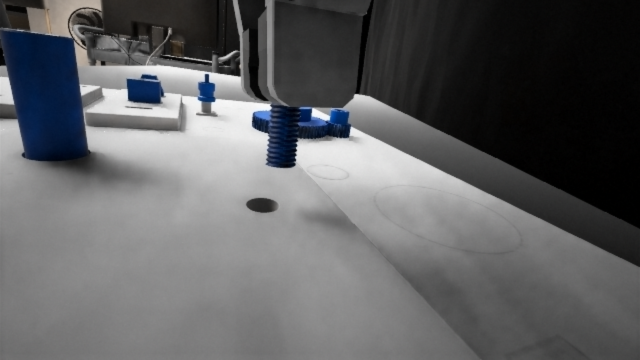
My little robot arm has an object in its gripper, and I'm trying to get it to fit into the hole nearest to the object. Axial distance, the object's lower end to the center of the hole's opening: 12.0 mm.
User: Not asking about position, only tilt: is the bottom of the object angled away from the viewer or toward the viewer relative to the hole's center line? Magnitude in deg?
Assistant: Toward, 7 degrees

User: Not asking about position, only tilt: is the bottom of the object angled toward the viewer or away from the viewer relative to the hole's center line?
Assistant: Toward

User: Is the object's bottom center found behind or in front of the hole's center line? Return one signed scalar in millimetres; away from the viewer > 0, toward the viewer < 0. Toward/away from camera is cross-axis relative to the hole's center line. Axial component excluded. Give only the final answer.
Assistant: 0.8

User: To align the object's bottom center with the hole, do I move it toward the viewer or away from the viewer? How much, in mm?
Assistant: Toward, 0.8 mm

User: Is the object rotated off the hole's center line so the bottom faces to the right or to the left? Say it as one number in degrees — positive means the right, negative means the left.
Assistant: 1

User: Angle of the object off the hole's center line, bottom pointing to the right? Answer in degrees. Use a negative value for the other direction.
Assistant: 1
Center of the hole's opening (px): [263, 204]
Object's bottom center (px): [280, 165]
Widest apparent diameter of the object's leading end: 30 px
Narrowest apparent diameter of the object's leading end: 6 px
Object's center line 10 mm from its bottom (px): [283, 128]
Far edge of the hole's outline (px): [264, 197]
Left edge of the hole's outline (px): [246, 203]
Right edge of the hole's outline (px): [279, 205]
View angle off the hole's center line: 64 degrees
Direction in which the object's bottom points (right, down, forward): [-0.12, 0.97, 0.23]
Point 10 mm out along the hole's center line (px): [265, 171]
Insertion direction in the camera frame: [-0.14, 0.93, 0.35]
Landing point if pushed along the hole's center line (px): [276, 204]
